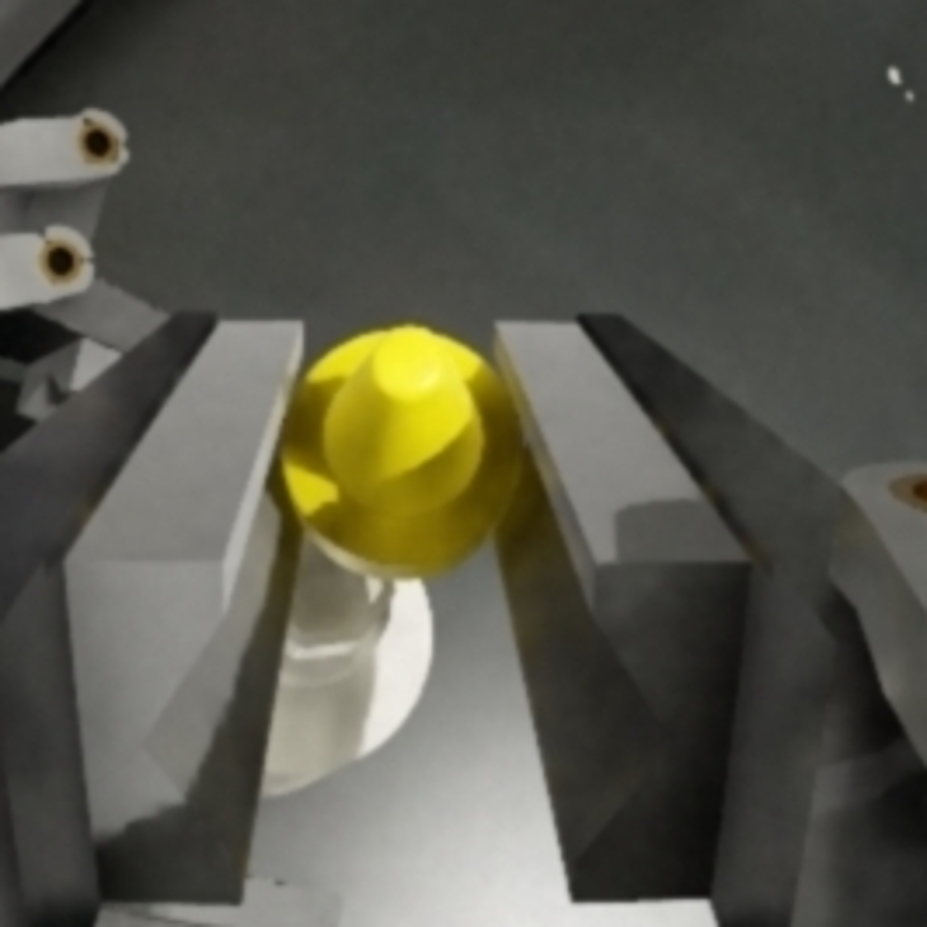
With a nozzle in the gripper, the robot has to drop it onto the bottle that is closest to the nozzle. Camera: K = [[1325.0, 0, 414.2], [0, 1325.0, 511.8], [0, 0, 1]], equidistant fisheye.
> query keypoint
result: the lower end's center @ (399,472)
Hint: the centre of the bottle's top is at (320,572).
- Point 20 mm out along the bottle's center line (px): (344,526)
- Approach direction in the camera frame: [-0.17, 0.24, 0.96]
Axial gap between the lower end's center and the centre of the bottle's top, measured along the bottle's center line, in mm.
Hard to tell from nearly end-on: about 12 to 26 mm. A look from the side would help.
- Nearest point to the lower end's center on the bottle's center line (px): (336,541)
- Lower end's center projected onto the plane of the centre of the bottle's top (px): (377,510)
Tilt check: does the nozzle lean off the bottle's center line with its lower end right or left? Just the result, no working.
Right
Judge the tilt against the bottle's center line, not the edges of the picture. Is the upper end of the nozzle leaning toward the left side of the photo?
Yes
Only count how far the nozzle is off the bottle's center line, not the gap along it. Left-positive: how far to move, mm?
6 mm
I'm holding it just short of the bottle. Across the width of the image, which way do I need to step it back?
To the left.
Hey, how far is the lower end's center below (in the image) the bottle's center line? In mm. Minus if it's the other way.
-7
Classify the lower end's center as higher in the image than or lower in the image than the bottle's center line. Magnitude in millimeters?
Higher, 7 mm
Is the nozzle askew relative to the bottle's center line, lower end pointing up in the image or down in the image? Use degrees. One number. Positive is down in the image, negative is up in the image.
-3
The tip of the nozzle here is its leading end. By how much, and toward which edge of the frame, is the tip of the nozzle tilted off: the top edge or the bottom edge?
3° toward the top edge
